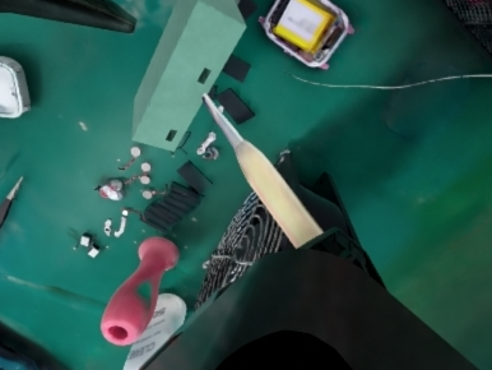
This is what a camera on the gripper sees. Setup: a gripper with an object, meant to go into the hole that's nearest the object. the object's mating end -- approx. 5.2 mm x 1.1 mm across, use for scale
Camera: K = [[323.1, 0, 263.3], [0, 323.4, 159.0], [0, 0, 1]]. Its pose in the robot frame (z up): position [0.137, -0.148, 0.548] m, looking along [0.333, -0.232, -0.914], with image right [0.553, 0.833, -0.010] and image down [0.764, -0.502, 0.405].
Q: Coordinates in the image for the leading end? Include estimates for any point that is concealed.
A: (203, 95)
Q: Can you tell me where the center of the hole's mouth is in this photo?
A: (204, 76)
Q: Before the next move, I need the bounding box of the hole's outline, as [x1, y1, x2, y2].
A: [196, 67, 211, 84]
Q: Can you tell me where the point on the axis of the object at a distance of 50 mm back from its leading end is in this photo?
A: (268, 183)
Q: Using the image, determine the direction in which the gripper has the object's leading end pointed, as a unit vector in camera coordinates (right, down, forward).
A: [-0.54, -0.71, 0.44]
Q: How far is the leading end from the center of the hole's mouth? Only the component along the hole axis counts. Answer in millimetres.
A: 4.6 mm
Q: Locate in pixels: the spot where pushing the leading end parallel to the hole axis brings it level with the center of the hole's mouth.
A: (202, 89)
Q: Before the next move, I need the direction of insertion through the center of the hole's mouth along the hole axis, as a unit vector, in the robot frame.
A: [-0.44, 0.00, -0.90]
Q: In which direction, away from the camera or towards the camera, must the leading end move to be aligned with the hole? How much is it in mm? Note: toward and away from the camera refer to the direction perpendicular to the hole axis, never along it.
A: Towards, 6.4 mm
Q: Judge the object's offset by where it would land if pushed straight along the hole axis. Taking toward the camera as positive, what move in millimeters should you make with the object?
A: 6.4 mm
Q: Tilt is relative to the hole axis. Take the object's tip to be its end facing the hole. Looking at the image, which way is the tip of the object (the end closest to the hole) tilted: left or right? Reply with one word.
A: left
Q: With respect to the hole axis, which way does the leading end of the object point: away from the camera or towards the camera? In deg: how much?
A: Towards, 12 degrees
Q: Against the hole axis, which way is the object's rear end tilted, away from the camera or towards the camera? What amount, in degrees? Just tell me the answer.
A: Away, 12 degrees
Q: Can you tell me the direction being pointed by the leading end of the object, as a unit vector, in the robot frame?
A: [-0.70, -0.20, -0.69]
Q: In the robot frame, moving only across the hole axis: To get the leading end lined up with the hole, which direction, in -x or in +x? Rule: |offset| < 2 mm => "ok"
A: -x
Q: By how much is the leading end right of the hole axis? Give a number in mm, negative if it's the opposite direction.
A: -1.8
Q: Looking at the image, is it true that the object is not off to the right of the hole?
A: Yes
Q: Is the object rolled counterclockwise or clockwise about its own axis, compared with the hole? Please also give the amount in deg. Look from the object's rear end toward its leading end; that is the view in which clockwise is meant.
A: Clockwise, 7 degrees
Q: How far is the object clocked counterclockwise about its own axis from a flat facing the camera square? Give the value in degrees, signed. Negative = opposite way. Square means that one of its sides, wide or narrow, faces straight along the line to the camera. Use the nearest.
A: 28
